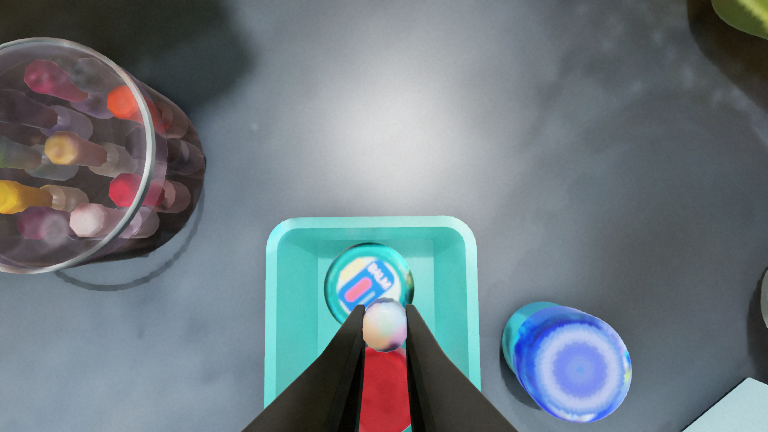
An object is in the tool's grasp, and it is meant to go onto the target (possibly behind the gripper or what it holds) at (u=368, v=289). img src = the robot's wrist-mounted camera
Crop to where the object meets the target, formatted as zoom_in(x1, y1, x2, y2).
zoom_in(280, 202, 510, 432)
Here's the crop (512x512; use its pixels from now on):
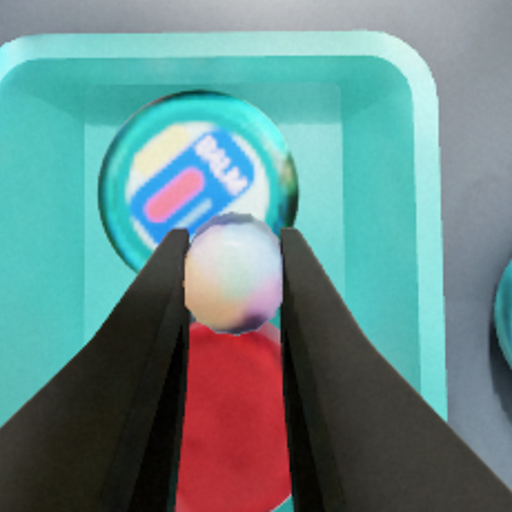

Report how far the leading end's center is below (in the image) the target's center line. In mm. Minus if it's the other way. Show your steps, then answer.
Leading end at x=234, y=260, target at x=197, y=194
Gap along the axis ≈ 0.4 mm
Pushed straight on, it lands at x=234, y=259
Its miss has a component of 64.6 px toward the bottom of the picture
Scale that way ≈ 5.81 px/mm
Offset = 64.6 / 5.81 = 11.1 mm
Final answer: 11.1

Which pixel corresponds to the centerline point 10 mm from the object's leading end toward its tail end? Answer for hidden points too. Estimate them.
x=233, y=280

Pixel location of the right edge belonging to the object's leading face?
x=283, y=260

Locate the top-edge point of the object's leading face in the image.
x=234, y=210

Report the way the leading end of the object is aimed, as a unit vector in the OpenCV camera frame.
[0.03, 0.04, 1.00]

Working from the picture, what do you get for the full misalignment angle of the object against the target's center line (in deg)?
1 degree
